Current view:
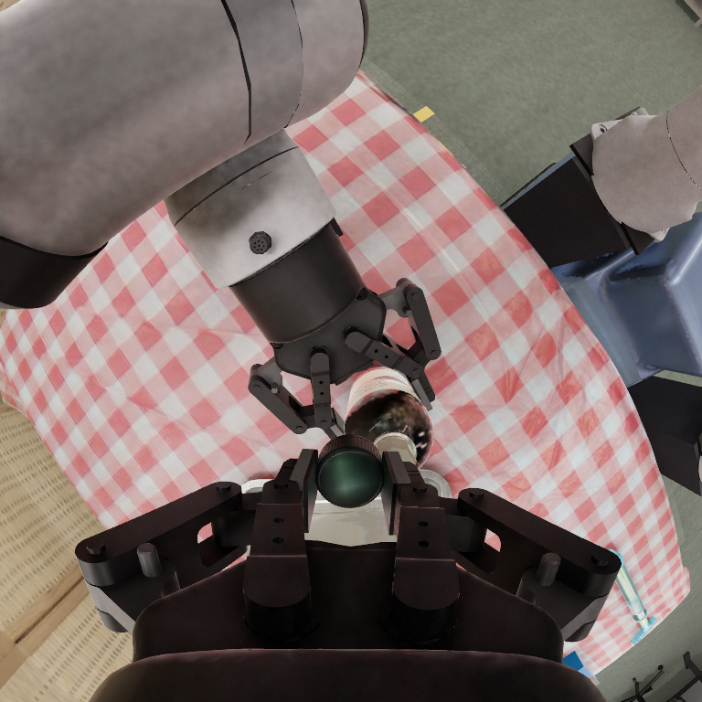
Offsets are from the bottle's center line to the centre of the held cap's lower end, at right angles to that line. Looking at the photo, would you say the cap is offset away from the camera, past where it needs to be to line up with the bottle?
No

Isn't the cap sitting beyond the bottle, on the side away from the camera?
No

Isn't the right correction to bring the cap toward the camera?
No

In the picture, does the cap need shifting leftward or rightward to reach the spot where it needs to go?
It needs shifting rightward.

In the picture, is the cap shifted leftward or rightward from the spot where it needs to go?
It's shifted leftward.

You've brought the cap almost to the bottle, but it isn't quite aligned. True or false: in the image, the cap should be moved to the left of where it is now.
False
